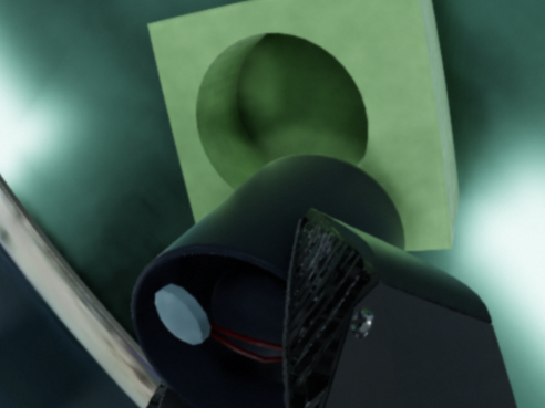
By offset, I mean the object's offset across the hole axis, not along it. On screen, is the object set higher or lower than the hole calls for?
lower
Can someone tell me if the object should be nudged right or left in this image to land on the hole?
It should be nudged left.
